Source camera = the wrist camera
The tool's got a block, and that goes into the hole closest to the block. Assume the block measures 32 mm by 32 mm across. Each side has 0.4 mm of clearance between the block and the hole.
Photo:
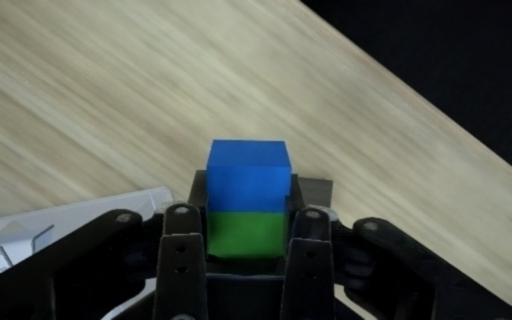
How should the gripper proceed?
Tilt the block's rear end 2° farther from the camera, pivoting on its leading end. Roll it 14° clockwise, as seen from its rear end. Move the block 1.9 mm farther from the camera. Then slide it straight in.

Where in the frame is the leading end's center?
(246, 243)

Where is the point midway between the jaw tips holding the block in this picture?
(248, 191)

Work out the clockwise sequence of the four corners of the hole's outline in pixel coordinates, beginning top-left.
(221, 226), (286, 234), (275, 272), (199, 261)

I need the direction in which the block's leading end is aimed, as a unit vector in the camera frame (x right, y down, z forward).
[-0.03, 0.94, 0.35]

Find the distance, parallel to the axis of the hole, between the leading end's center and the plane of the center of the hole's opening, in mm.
3.0 mm

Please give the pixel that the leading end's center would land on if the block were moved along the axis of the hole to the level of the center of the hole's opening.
(246, 249)

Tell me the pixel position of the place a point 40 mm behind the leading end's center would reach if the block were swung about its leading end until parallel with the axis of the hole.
(248, 158)
